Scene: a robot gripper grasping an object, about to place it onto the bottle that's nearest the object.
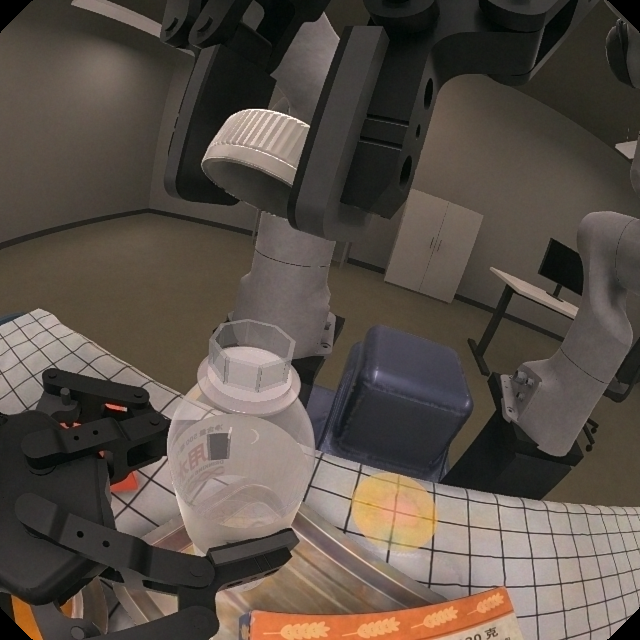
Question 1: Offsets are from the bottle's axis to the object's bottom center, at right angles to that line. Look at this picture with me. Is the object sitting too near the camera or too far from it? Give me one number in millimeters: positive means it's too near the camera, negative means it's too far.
+5 mm
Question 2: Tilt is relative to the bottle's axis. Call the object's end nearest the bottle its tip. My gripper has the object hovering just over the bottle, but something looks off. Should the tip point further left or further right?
Further right.
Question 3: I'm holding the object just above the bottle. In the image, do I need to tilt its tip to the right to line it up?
Yes
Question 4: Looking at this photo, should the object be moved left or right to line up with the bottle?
It should be moved right.
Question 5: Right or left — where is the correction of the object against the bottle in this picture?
Right
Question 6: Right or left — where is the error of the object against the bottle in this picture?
Left
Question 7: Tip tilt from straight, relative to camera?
22° toward the camera.
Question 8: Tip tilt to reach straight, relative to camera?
22° away from the camera.
